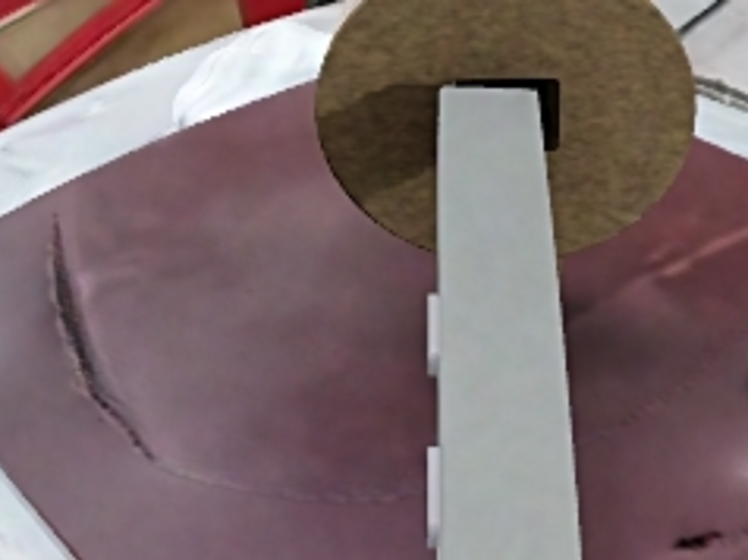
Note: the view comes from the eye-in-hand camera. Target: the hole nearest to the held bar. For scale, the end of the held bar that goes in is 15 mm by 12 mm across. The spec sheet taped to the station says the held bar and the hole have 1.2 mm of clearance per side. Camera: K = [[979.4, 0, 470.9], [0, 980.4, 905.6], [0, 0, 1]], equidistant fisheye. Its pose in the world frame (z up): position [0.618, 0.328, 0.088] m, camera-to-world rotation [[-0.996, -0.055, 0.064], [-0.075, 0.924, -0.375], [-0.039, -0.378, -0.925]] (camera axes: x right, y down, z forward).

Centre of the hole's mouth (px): x=507, y=115
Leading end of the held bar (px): x=486, y=115
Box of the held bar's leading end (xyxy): [437, 85, 537, 144]
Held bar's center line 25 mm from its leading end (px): x=491, y=206
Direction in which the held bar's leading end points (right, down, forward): [-0.02, -0.99, 0.16]
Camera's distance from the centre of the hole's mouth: 18.0 cm
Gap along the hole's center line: 8.0 mm
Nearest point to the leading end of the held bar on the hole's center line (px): x=509, y=132
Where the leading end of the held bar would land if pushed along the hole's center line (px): x=485, y=99
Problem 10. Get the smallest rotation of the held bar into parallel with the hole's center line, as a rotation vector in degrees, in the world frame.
[13, 1, 0]
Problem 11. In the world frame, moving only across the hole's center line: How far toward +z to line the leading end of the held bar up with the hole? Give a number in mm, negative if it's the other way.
-3.4
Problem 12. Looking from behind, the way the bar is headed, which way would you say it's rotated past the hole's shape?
Clockwise.
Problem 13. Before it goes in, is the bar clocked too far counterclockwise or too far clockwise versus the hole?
clockwise
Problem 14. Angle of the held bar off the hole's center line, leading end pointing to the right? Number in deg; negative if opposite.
1
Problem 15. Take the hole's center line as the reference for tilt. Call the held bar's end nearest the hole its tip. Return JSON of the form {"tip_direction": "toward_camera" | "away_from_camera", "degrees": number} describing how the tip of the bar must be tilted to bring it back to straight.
{"tip_direction": "away_from_camera", "degrees": 13}
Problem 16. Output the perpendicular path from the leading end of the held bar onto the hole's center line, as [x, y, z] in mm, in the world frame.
[-3.5, -0.3, -3.4]
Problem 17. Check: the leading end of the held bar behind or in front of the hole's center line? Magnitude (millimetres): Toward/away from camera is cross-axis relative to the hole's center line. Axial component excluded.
3.6 mm in front
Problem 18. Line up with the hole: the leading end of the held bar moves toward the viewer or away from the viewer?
Away
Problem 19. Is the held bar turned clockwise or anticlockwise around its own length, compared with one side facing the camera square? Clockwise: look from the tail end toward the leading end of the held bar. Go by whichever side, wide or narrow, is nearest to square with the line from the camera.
Clockwise
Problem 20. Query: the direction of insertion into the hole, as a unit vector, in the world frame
[0.09, -1.00, 0.00]
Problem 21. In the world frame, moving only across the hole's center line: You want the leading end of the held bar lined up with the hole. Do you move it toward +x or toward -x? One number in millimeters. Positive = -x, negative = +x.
3.5
